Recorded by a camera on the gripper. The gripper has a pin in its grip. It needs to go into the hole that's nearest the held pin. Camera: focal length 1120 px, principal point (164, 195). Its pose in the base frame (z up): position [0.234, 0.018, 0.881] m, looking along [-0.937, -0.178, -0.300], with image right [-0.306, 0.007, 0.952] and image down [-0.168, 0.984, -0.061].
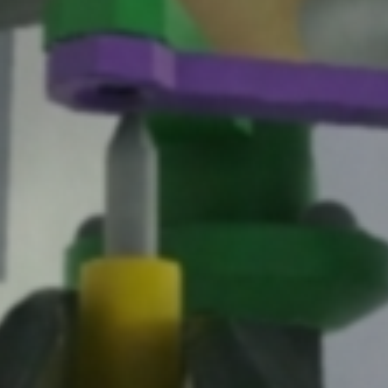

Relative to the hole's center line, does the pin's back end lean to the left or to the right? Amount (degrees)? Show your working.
Leading end at (131, 113)
30 mm back along its center line: (130, 327)
If it were straight, that would be at (128, 329)
The difference has a component of 2.0 px to the right
At about 7.54 px/mm, that's 2.0 / 7.54 = 0.3 mm
Its back end leans asin(0.3 / 30) = 1° that way, so its leading end points to the left
Answer: 1 degree right
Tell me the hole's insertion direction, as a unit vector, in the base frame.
[-0.03, -1.00, 0.01]
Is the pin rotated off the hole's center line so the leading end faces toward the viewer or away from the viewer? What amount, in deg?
5 degrees away
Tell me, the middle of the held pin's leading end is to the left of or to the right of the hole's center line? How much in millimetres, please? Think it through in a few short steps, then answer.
Leading end at (131, 113), hole at (112, 96)
Gap along the axis ≈ 2.2 mm
Pushed straight in, it lands at (132, 98)
Its miss has a component of 19.9 px to the right
Scale that way ≈ 7.18 px/mm
Offset = 19.9 / 7.18 = 2.8 mm
Answer: 2.8 mm right
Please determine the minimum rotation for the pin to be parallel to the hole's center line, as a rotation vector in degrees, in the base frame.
[-2, 0, 4]
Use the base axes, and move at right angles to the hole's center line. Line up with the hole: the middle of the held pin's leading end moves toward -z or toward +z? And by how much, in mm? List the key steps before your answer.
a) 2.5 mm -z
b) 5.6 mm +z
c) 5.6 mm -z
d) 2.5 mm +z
Move to the right ≈ -2.8 mm, along [-0.35, 0.02, 0.94]
Move away from the viewer ≈ -0.5 mm, along [-0.94, 0.03, -0.35]
z: -2.8 × 0.94 + -0.5 × -0.35 = -2.5 mm
Answer: a
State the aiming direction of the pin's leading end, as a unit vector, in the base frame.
[-0.11, -0.99, -0.03]
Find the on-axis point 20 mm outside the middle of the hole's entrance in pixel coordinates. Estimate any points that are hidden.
(109, 238)
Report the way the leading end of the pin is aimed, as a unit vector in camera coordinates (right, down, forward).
[0.00, -0.96, 0.29]
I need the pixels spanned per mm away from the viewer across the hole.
2.1
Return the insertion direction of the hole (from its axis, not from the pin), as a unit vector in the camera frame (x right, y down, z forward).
[0.01, -0.98, 0.21]
